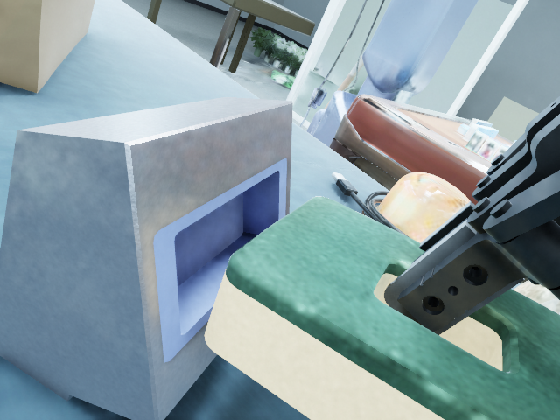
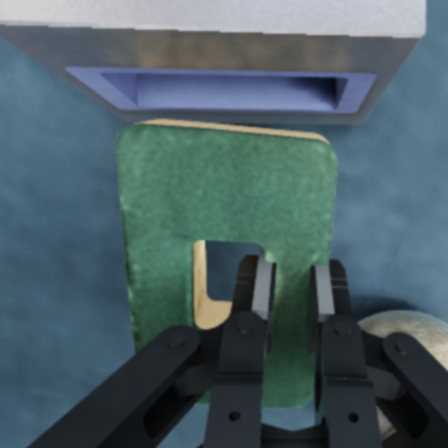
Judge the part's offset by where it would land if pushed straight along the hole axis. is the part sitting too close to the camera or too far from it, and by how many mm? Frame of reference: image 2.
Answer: too far from the camera, 3 mm
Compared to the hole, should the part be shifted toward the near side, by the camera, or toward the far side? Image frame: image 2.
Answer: Toward the near side, 3 mm.
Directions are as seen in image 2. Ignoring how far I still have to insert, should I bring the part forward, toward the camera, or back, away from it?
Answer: I should bring it forward.
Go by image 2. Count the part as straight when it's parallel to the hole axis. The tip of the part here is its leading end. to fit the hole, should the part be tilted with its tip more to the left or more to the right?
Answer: left
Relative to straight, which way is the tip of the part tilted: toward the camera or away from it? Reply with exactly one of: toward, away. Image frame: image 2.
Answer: toward
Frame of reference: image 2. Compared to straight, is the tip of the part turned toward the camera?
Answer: Yes
